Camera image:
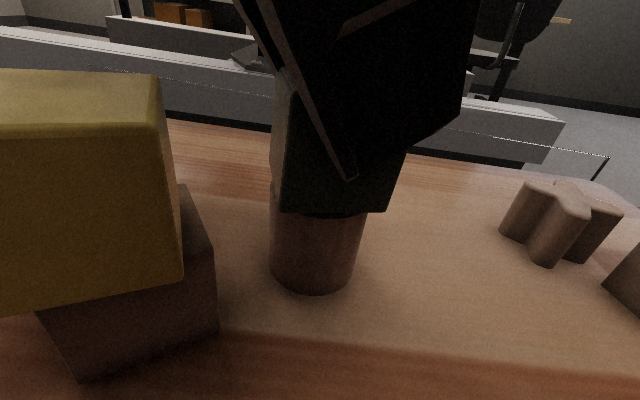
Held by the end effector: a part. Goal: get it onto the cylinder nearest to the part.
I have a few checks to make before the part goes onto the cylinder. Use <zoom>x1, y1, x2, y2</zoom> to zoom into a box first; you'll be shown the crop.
<zoom>240, 100, 420, 280</zoom>
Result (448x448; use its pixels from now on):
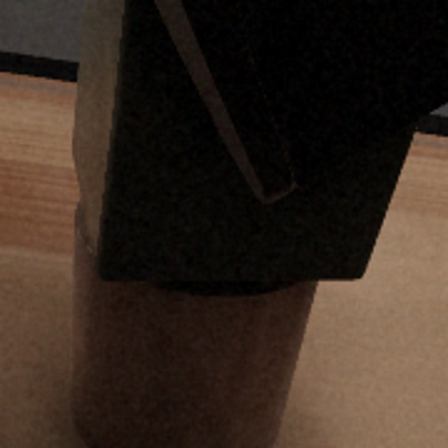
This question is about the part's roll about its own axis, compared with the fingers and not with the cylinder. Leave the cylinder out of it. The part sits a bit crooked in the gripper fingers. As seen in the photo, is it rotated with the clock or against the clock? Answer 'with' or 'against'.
with
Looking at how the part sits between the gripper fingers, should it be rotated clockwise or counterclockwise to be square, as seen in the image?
Counterclockwise
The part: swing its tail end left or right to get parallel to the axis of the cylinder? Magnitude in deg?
left, 2 degrees
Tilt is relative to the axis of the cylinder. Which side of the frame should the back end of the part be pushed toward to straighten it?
Left
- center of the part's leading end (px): (207, 211)
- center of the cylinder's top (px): (202, 220)
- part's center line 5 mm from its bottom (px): (214, 172)
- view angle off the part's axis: 59 degrees
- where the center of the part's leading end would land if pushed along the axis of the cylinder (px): (205, 220)
